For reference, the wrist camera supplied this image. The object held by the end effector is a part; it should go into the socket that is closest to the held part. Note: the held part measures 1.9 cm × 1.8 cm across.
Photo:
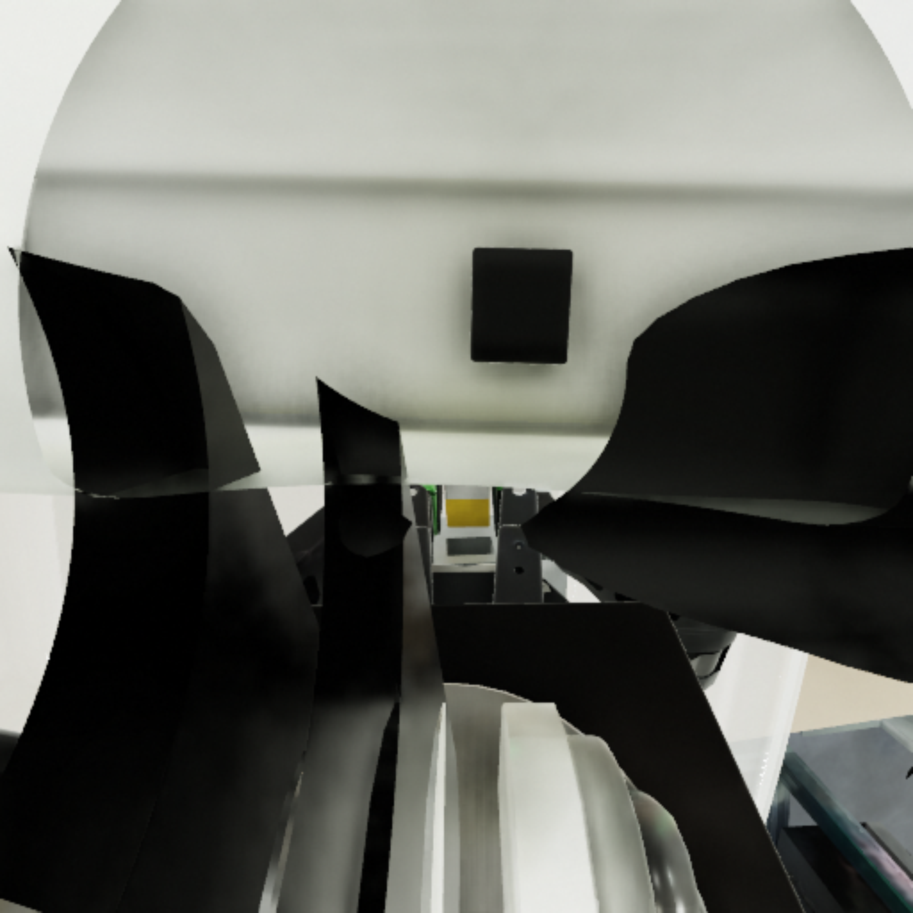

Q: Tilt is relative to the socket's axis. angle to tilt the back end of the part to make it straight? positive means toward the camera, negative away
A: +5°
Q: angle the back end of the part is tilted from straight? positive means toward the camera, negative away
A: -5°
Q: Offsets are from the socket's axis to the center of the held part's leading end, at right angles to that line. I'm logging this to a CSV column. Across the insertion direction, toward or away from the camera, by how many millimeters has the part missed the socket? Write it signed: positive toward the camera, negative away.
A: -6
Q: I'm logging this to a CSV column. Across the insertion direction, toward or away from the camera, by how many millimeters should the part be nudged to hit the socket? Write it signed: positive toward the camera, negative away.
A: 6
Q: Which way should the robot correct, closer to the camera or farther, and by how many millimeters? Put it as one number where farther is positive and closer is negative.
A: -6 mm
